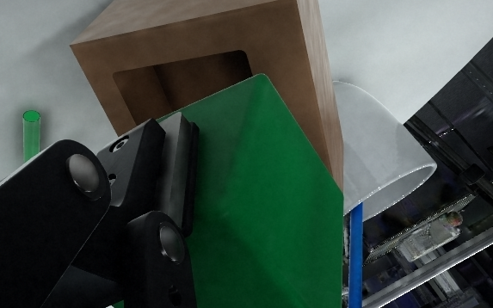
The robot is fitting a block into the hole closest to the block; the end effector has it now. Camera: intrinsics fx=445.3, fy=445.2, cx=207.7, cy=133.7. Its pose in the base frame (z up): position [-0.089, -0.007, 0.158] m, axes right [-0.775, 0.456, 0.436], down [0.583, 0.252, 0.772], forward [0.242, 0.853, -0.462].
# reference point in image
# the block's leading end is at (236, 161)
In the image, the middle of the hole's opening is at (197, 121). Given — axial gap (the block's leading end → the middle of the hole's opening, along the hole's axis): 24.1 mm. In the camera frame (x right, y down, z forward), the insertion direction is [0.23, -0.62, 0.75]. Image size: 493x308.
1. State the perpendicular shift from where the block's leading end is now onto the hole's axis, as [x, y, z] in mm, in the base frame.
[17.0, -2.0, -10.1]
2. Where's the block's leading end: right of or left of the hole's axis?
Right
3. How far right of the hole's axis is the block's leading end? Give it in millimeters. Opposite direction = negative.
17.0
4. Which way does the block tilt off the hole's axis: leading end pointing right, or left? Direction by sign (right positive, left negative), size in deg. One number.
0
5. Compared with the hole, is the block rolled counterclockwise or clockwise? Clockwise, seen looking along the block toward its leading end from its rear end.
Counterclockwise
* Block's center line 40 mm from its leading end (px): (204, 269)
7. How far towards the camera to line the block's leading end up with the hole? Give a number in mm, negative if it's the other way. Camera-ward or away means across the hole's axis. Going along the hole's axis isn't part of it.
-10.3
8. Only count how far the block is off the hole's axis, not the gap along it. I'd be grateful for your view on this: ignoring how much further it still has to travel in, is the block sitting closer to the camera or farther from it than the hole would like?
closer
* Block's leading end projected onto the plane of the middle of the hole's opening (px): (249, 116)
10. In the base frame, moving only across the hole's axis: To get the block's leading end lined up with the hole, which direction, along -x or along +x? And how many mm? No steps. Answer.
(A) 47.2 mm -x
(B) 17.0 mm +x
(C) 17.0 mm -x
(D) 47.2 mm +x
B
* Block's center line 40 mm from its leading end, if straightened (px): (205, 269)
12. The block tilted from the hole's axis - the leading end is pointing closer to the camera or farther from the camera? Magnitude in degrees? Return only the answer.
0°
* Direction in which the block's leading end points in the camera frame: [0.24, -0.62, 0.75]
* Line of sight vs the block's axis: 44°
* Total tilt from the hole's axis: 0°
